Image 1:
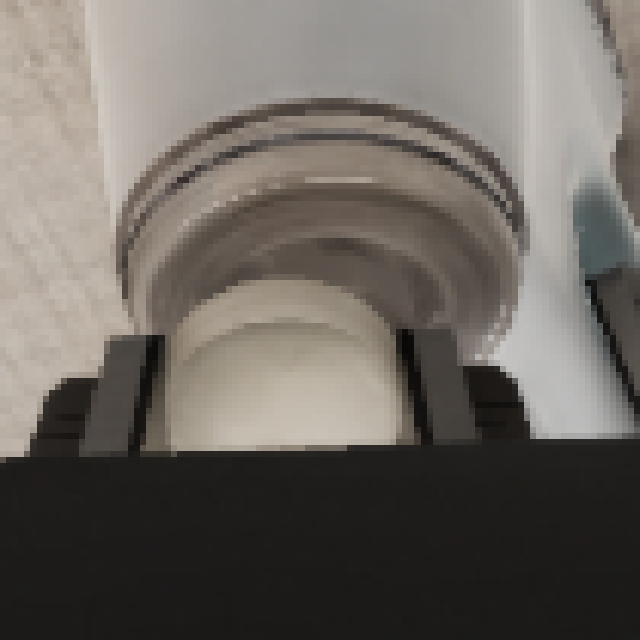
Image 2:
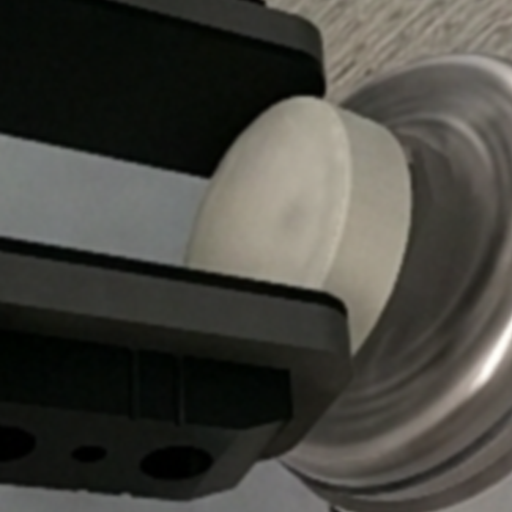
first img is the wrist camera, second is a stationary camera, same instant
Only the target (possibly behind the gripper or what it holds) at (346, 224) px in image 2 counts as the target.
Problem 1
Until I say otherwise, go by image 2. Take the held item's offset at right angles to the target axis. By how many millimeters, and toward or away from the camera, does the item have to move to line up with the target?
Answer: 4.3 mm away from the camera.
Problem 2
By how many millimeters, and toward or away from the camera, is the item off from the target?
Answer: 4.3 mm toward the camera.
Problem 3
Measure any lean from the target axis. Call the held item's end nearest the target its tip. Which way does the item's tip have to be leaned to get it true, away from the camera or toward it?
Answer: Away
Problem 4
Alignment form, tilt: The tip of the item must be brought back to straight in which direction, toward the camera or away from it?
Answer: The tip must be brought back 8° away from the camera.
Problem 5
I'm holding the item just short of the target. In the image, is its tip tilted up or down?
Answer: Up
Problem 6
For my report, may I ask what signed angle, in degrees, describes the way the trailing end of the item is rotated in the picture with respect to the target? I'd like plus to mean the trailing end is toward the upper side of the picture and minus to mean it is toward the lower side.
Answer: -9°
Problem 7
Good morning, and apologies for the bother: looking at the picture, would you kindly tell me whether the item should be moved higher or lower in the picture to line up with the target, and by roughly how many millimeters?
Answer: Higher, by 4.1 mm
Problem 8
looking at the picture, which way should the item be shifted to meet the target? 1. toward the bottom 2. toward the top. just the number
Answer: 2
